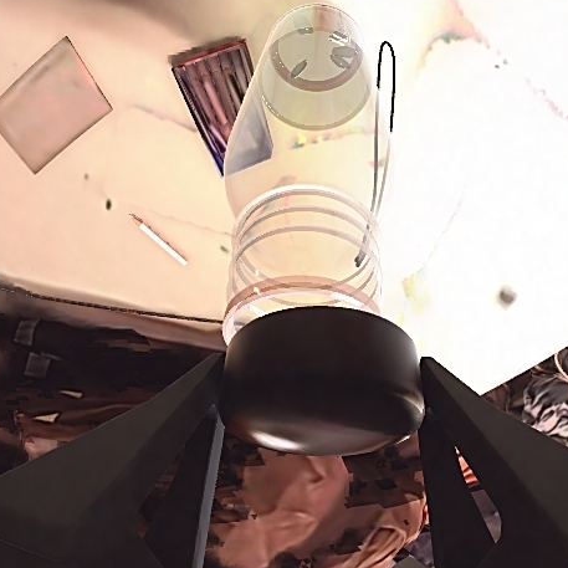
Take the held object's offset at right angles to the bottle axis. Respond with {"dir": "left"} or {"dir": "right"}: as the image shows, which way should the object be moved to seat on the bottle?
{"dir": "left"}
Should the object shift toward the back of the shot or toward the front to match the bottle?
Toward the front
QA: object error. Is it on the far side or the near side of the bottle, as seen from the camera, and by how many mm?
Far side, 2.6 mm
